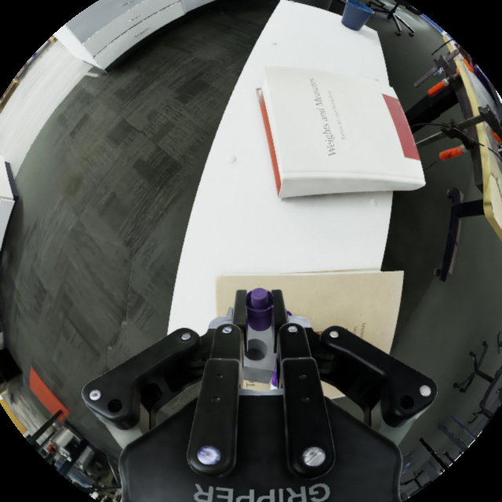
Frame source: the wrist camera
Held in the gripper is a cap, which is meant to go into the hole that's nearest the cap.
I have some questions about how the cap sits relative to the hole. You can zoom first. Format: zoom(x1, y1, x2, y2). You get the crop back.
zoom(200, 260, 310, 370)
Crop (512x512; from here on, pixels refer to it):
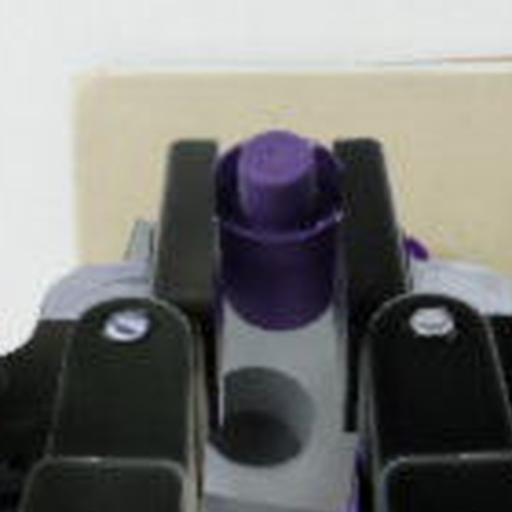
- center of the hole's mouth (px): (257, 415)
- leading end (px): (280, 287)
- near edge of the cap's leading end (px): (272, 332)
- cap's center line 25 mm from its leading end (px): (278, 175)
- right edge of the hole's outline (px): (316, 424)
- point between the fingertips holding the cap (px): (276, 194)
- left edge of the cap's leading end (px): (225, 281)
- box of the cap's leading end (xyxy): [224, 244, 335, 333]
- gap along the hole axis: 30.8 mm
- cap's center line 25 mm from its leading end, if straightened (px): (299, 174)
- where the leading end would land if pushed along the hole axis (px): (261, 387)

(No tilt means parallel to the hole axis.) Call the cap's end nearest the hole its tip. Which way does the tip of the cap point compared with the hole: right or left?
Right

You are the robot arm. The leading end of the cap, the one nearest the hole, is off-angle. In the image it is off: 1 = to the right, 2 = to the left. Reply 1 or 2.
1

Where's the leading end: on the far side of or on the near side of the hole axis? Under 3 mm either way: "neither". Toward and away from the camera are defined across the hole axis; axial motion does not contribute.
far side

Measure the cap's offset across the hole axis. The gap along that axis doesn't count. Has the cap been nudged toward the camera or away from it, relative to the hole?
Away from it
